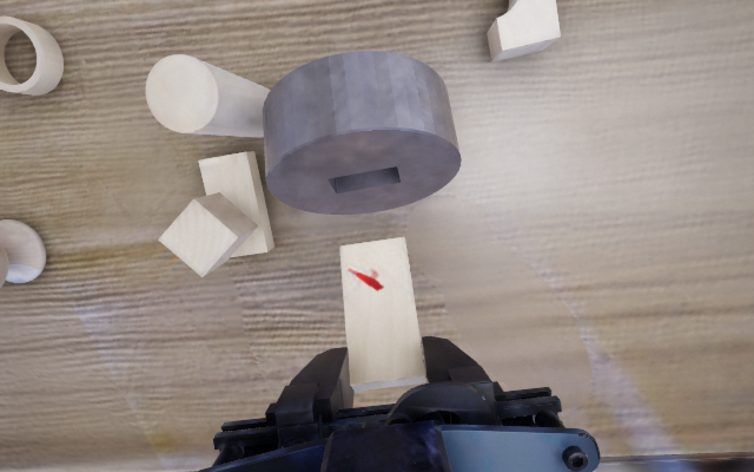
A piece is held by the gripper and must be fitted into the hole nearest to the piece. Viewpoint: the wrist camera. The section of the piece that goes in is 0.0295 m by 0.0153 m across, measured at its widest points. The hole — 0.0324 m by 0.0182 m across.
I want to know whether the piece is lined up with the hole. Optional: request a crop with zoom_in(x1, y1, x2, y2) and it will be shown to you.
zoom_in(210, 70, 570, 430)
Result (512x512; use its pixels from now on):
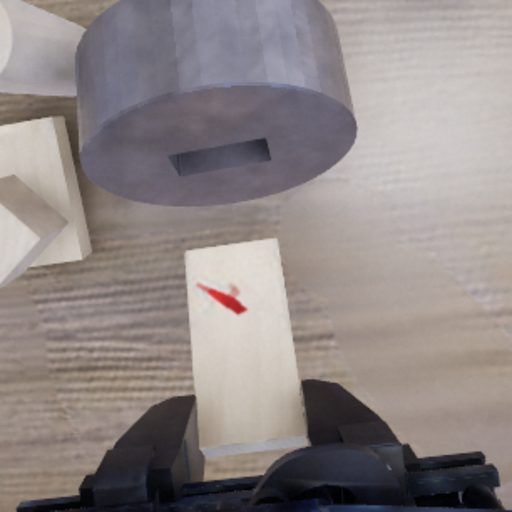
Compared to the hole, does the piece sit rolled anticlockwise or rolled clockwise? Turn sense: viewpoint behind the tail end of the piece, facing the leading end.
clockwise
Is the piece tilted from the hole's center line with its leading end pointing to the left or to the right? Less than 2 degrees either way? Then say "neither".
neither
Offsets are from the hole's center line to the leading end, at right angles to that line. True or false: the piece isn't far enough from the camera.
False
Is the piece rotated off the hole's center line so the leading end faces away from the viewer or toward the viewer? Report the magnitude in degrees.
away, 12.1 degrees
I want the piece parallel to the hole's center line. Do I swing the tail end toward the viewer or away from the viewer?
away
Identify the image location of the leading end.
(232, 254)
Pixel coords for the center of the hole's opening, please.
(220, 158)
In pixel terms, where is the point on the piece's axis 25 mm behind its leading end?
(241, 326)
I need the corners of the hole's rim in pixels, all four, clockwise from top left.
(166, 155), (266, 137), (271, 160), (180, 176)
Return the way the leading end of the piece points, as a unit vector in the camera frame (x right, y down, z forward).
[-0.11, -0.87, 0.49]
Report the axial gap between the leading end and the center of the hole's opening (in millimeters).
32.5 mm
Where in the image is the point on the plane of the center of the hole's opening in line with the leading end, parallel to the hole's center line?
(220, 162)
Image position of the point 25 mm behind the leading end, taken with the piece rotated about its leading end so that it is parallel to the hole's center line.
(242, 331)
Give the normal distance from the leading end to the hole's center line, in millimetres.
3.2 mm
